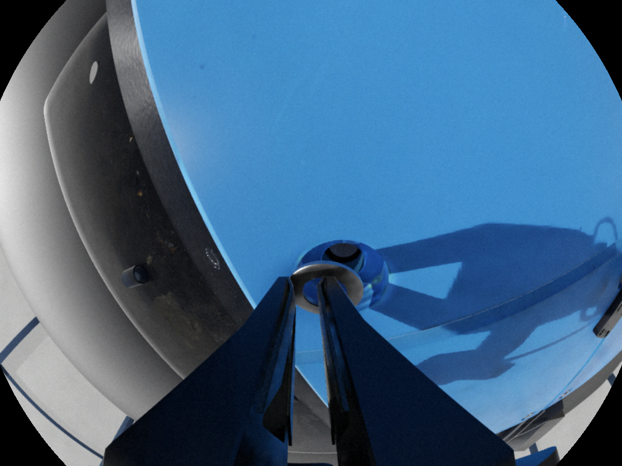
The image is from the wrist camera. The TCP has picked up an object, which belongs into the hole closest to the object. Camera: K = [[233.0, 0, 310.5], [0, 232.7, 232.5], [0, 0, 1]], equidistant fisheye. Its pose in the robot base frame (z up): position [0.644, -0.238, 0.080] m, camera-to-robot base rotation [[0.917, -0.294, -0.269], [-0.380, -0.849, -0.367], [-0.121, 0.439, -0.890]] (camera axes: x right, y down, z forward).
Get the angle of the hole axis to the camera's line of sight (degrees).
38°
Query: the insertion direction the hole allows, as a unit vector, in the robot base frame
[0.00, 0.00, -1.00]
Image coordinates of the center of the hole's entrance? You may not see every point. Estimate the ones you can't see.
(342, 281)
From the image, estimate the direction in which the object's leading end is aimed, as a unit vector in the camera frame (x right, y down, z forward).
[0.12, -0.55, 0.82]
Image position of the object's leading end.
(325, 288)
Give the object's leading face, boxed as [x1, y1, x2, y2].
[288, 259, 363, 311]
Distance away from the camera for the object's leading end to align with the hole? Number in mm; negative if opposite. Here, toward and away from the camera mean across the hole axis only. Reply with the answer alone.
2
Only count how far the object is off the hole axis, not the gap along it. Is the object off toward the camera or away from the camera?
toward the camera
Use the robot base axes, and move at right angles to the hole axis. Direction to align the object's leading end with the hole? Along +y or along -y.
-y
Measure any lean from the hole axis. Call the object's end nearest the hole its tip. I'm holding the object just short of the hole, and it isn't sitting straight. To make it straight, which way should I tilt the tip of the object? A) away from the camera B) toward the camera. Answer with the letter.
A
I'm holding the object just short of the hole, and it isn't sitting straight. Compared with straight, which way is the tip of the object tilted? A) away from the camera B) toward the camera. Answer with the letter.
B
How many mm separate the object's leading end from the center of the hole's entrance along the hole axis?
8 mm
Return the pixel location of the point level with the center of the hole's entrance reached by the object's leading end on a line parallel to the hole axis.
(326, 277)
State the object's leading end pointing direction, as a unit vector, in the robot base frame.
[0.05, 0.12, -0.99]
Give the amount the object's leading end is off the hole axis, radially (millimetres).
7 mm
